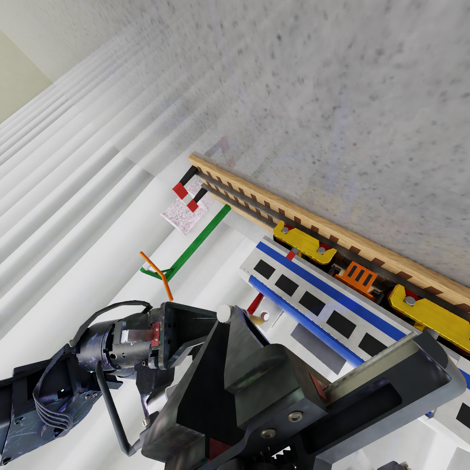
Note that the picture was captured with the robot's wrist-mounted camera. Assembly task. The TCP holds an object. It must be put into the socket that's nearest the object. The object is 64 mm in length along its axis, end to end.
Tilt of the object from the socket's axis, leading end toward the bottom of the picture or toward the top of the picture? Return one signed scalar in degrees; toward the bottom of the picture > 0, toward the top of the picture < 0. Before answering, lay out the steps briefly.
Leading end at (262, 322)
50 mm back along its center line: (233, 315)
If it were straight, that would be at (254, 317)
The difference has a component of 3.3 px toward the top of the picture
At about 1.33 px/mm, that's 3.3 / 1.33 = 2.5 mm
Its rear end leans asin(2.5 / 50) = 3° that way, so its leading end points toward the bottom of the picture
Answer: +3
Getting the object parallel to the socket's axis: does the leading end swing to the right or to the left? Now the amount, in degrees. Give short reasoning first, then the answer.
Leading end at (262, 322)
50 mm back along its center line: (233, 315)
If it were straight, that would be at (254, 317)
The difference has a component of 21.4 px to the left
At about 1.21 px/mm, that's 21.4 / 1.21 = 17.7 mm
Its rear end leans asin(17.7 / 50) = 21° that way, so its leading end points to the right
Answer: 21° left
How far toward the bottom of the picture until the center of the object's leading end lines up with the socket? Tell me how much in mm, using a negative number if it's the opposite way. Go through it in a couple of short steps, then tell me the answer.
Leading end at (262, 322), socket at (264, 316)
Gap along the axis ≈ 9.0 mm
Pushed straight in, it lands at (263, 322)
Its miss has a component of 6.4 px toward the bottom of the picture
Scale that way ≈ 1.03 px/mm
Offset = 6.4 / 1.03 = 6.2 mm
Answer: -6.2
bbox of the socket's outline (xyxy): [259, 311, 269, 321]
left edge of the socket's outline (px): (259, 316)
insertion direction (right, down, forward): [0.25, 0.44, 0.86]
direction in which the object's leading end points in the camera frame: [0.58, 0.42, 0.70]
